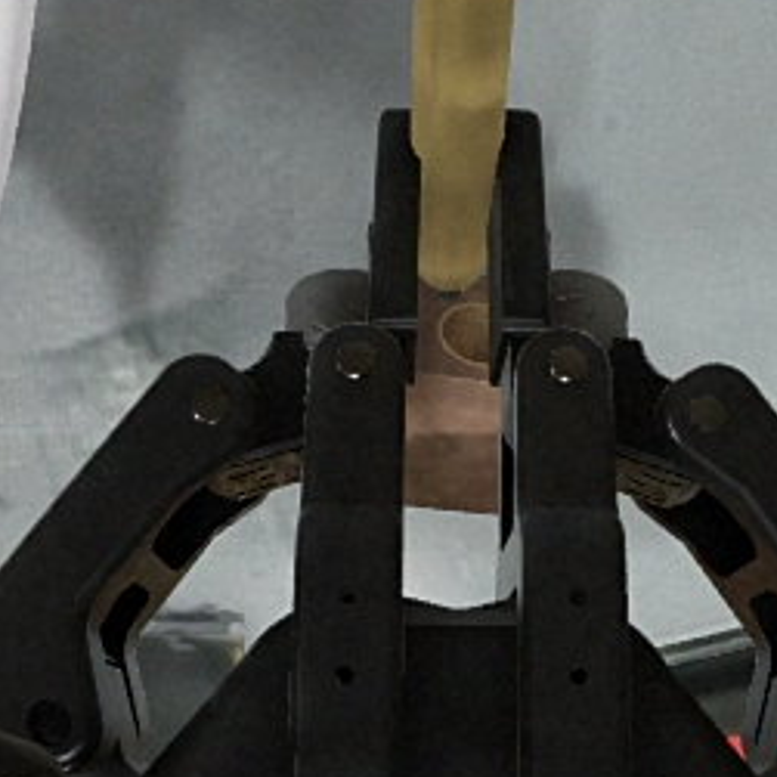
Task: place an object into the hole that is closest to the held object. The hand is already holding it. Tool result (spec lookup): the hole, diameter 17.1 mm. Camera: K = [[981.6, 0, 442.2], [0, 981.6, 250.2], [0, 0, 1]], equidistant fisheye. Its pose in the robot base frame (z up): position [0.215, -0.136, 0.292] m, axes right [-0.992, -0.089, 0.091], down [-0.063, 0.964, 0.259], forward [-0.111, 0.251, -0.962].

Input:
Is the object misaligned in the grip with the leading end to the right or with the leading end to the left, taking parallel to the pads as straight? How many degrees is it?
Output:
2 degrees right

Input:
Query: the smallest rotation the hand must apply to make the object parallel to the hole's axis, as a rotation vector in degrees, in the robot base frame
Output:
[23, -5, -7]

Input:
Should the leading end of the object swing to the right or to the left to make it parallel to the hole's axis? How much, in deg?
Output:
3 degrees left

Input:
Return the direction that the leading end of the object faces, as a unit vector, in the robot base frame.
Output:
[-0.11, 0.63, -0.77]

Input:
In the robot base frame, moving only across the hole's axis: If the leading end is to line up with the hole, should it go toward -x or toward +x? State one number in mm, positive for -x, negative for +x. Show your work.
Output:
Move to the right ≈ 8.7 mm, along [-0.97, 0.14, 0.19]
Move further from the camera ≈ 1.6 mm, along [-0.23, -0.43, -0.87]
x: 8.7 × -0.97 + 1.6 × -0.23 = -8.8 mm
Answer: 8.8

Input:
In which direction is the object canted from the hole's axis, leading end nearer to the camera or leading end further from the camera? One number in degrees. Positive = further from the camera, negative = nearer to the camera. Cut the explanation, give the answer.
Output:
25

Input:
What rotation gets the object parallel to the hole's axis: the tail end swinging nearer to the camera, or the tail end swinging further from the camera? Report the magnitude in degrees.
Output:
25 degrees further

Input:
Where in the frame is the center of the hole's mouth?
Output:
(481, 334)

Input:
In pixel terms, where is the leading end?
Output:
(448, 297)

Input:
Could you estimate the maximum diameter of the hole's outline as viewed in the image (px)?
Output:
80

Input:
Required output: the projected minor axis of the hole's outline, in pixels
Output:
56

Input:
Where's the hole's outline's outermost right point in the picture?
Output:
(520, 343)

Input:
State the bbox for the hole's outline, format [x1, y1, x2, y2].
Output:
[442, 305, 520, 363]

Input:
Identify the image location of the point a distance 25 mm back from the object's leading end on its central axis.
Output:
(450, 246)

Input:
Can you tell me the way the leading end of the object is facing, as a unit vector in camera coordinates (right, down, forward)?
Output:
[-0.01, 0.42, 0.91]

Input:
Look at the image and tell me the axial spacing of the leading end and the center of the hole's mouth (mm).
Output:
9.6

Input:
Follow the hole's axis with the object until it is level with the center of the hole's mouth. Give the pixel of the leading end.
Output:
(440, 329)

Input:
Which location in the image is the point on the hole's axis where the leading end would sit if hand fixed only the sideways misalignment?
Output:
(490, 302)
